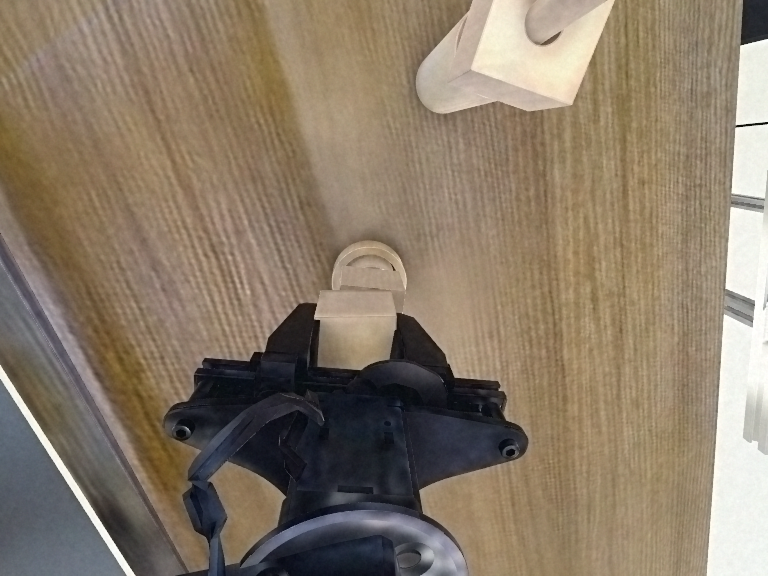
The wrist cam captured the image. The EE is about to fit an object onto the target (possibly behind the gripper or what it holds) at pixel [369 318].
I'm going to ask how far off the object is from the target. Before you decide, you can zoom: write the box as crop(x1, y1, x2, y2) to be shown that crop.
crop(250, 230, 410, 390)
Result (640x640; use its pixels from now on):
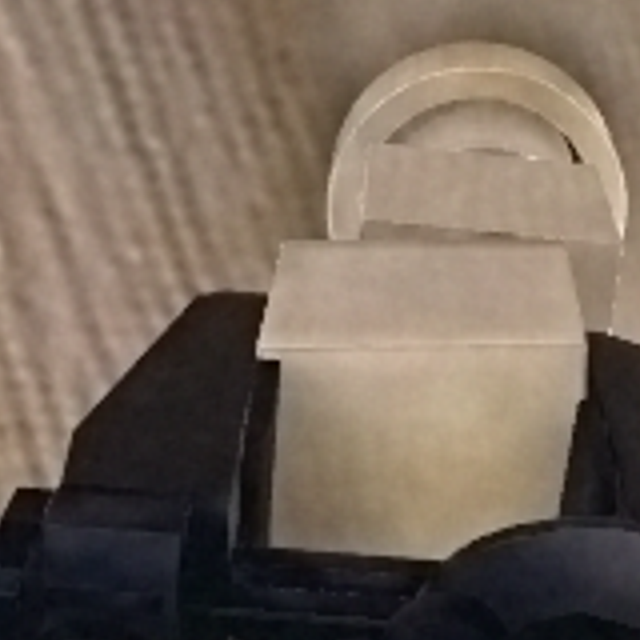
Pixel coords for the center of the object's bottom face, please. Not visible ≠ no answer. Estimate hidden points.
(425, 360)
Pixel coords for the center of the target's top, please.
(478, 352)
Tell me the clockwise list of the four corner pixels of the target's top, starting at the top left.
(359, 217), (625, 241), (590, 477), (337, 458)
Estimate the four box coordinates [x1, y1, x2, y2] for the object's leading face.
[281, 235, 565, 480]
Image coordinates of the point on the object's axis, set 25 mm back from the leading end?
(424, 464)
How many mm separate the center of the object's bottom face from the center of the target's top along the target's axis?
2 mm
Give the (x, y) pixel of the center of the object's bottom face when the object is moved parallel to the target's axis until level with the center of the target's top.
(425, 352)
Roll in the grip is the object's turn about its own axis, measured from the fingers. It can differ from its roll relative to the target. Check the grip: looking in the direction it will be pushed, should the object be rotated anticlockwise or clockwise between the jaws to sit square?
It should be rotated clockwise between the jaws.
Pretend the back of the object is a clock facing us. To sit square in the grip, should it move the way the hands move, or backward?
It should move the way the hands move, 6.5°.
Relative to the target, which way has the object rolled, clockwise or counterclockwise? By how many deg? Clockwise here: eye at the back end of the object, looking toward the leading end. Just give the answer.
counterclockwise, 6.3°
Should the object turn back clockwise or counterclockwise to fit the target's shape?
clockwise
